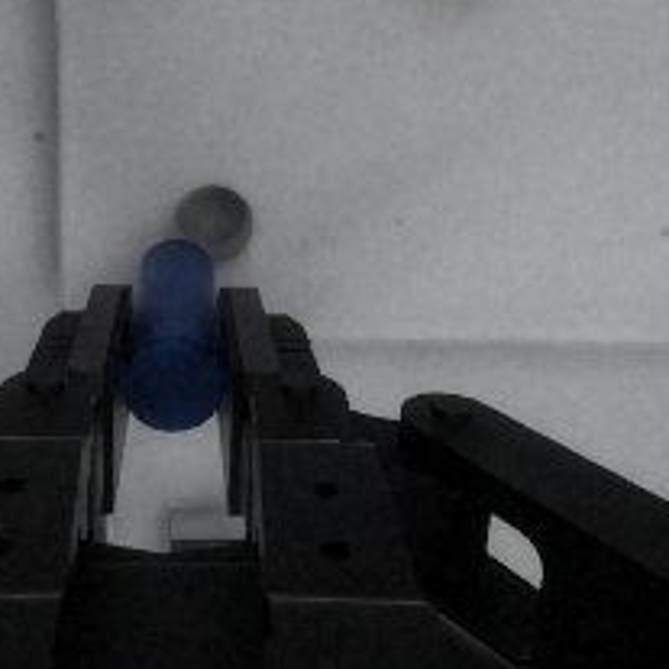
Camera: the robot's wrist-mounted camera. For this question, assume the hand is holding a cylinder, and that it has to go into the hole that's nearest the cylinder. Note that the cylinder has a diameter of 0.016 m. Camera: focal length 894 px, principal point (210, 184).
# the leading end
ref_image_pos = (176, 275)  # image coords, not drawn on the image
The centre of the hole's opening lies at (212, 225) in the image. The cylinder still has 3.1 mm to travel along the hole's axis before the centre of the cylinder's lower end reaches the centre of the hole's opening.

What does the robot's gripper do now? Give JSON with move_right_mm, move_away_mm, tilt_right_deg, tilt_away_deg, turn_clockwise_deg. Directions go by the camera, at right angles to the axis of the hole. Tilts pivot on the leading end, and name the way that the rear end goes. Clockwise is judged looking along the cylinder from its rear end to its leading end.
{"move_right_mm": 8.3, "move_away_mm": -9.2, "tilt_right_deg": 1, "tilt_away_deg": -1, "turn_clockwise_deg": 0}
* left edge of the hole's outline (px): (172, 228)
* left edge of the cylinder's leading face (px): (137, 277)
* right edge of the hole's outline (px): (253, 222)
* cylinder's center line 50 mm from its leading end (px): (173, 385)
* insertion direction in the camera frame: [-0.04, -0.22, 0.97]
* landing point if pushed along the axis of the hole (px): (176, 270)
